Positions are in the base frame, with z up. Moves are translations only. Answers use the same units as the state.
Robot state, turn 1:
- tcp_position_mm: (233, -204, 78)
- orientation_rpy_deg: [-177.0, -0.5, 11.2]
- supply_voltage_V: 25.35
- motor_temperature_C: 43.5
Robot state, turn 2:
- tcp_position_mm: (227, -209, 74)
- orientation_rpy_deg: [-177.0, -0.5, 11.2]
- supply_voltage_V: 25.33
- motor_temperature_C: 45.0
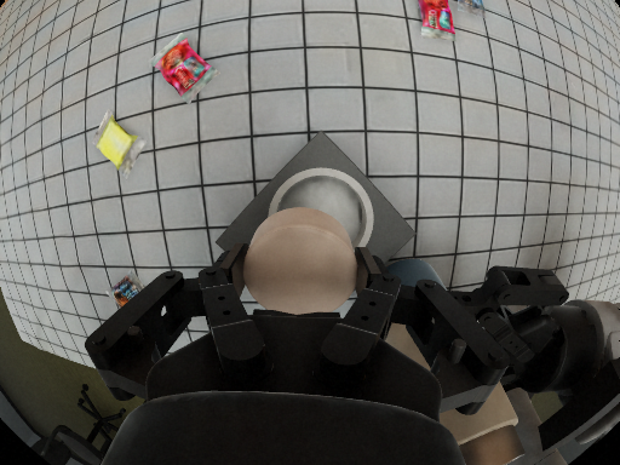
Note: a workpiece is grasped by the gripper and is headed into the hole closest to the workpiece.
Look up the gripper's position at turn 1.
(233, -204, 78)
